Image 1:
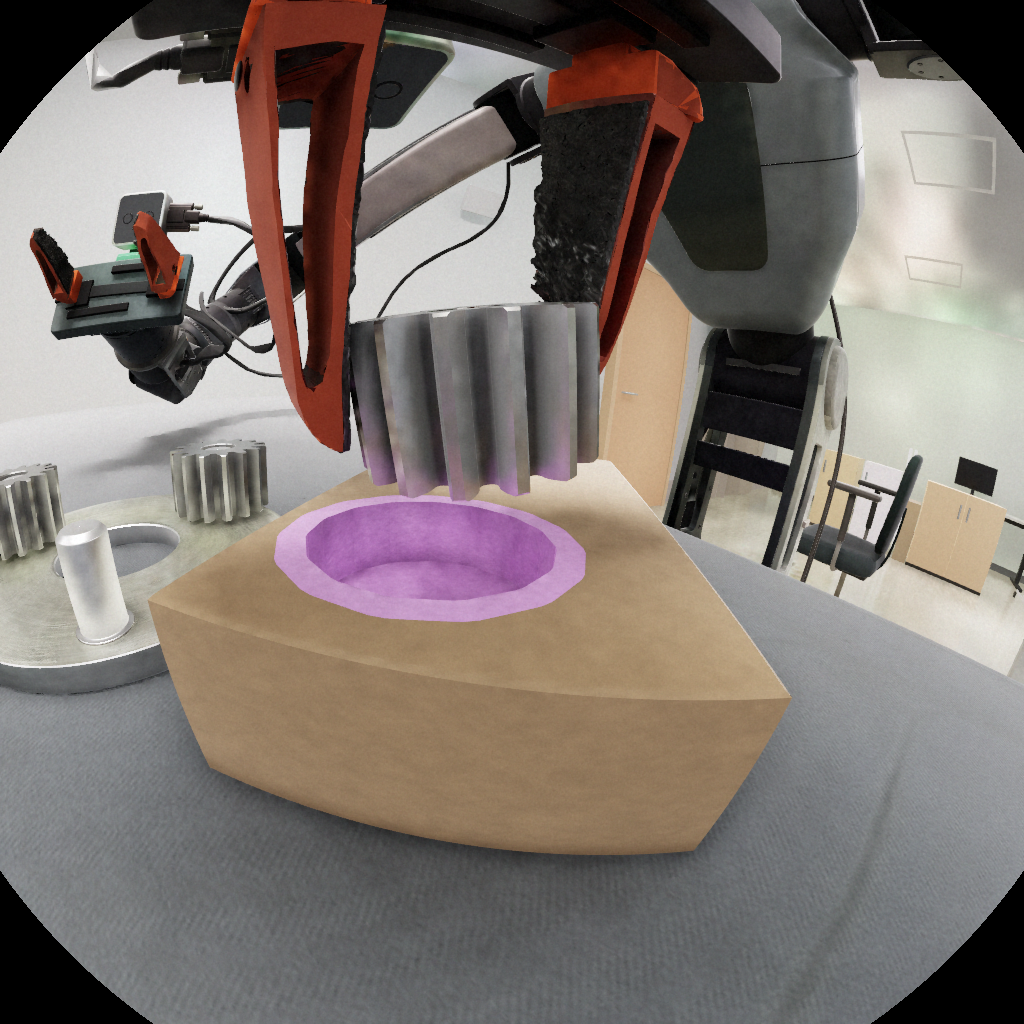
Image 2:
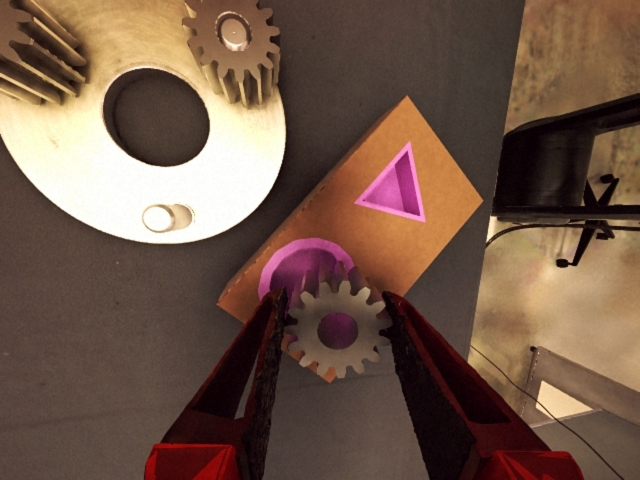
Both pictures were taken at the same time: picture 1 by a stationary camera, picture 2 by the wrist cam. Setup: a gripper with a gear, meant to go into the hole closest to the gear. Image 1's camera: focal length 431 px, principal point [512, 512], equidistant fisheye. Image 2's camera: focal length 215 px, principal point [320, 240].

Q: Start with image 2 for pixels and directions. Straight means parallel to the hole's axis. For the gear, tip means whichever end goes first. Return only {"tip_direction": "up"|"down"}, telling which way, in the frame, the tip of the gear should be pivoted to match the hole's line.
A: {"tip_direction": "down"}
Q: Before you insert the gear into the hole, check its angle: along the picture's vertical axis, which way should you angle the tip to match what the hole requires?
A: Down
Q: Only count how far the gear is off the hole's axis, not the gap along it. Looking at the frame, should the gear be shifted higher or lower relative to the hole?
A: Higher
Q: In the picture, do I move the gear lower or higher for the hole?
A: Move it higher in the picture.
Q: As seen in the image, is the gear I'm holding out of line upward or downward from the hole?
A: downward
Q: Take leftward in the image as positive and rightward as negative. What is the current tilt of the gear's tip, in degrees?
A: -14°
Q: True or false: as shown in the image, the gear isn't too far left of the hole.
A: True
